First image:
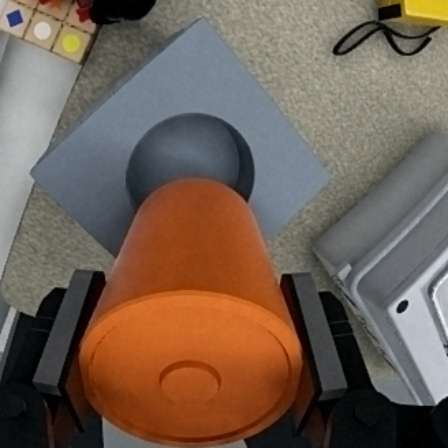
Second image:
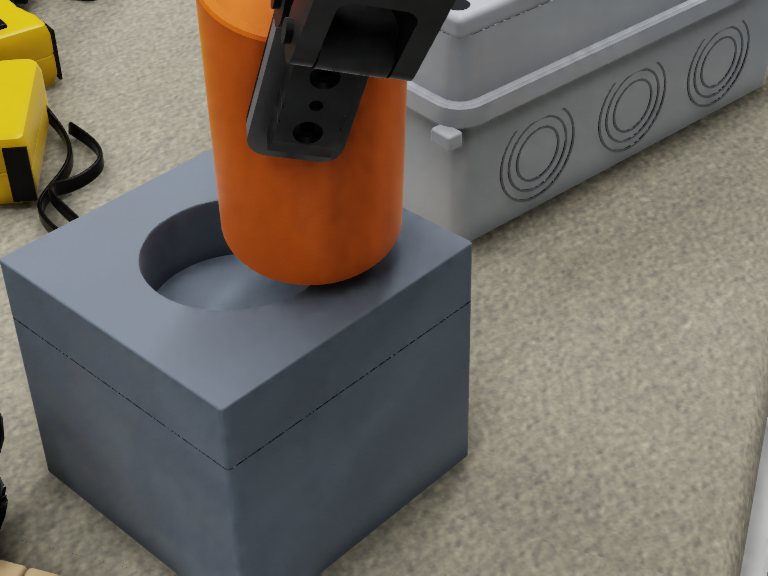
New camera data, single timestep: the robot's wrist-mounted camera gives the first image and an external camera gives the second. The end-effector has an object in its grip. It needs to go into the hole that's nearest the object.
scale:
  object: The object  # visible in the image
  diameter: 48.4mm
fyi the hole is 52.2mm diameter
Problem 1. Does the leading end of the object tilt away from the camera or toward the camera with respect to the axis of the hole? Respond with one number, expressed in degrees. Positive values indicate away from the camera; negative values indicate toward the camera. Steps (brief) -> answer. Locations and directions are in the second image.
If it were straight, the object would be seen about 56° from end-on
It's seen about 43° from end-on
Its rear end leans 56 - 43 = 13° toward the camera, so its leading end points away from the camera
=> 13

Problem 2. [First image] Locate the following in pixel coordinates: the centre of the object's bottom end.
(194, 237)

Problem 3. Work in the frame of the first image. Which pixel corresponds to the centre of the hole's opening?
(192, 178)

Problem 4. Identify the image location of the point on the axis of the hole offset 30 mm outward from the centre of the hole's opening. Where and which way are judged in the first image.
(212, 201)

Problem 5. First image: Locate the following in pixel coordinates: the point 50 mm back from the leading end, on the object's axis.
(192, 308)

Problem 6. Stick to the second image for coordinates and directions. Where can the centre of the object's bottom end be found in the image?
(311, 217)

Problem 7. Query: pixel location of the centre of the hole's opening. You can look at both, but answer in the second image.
(236, 250)

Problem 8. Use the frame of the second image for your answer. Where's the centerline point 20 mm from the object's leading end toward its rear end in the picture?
(309, 164)

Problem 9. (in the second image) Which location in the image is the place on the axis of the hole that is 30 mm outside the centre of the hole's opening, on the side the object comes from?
(226, 156)

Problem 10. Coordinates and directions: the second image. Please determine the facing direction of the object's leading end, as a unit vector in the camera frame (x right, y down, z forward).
[-0.01, 0.64, 0.77]

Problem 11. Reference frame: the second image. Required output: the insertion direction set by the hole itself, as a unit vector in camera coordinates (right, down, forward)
[0.02, 0.80, 0.60]

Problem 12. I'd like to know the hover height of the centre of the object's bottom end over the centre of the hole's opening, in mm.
9.9 mm

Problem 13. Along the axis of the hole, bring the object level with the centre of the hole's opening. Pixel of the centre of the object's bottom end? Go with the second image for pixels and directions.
(313, 247)

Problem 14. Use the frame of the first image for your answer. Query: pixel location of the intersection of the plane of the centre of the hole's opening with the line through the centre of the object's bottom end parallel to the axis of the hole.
(189, 228)
